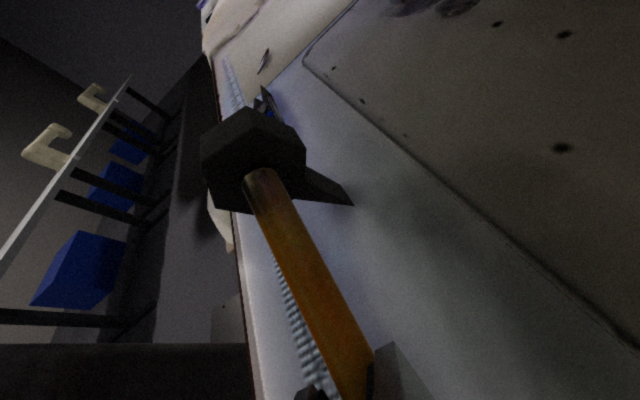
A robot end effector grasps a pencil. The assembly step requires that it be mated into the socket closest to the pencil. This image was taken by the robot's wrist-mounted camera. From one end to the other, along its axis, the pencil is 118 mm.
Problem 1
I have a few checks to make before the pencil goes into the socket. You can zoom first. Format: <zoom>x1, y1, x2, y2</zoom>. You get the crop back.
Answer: <zoom>140, 60, 350, 270</zoom>
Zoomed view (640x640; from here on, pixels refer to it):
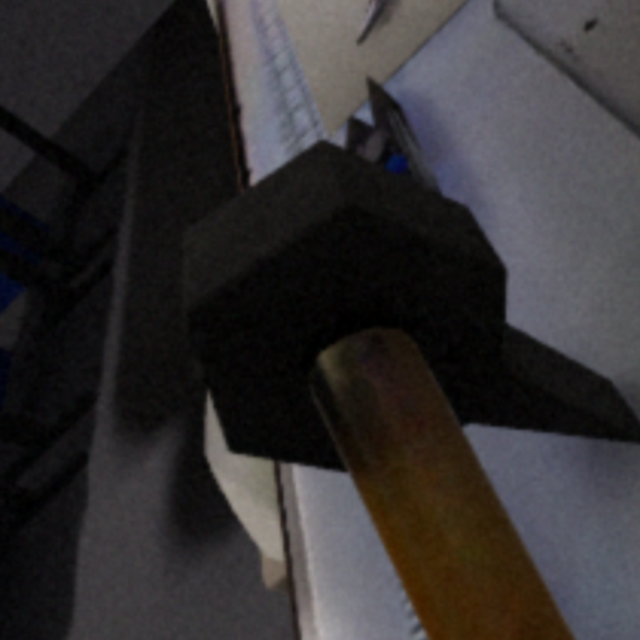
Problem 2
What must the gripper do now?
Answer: Swing the pencil's back end 9° to the left and 17° nearer to the camera, pivoting on its leading end. Shift the pencil 4.3 mm further from the camera. Then push it straight in.
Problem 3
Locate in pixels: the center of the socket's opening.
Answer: (366, 365)
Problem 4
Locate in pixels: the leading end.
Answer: (359, 358)
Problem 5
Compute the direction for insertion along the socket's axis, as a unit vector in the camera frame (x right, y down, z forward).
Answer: [-0.35, -0.65, 0.67]
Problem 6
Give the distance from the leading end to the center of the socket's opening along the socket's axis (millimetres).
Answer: 4.1
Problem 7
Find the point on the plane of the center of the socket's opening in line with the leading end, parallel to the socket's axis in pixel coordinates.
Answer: (352, 335)
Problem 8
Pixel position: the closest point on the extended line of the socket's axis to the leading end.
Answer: (373, 388)
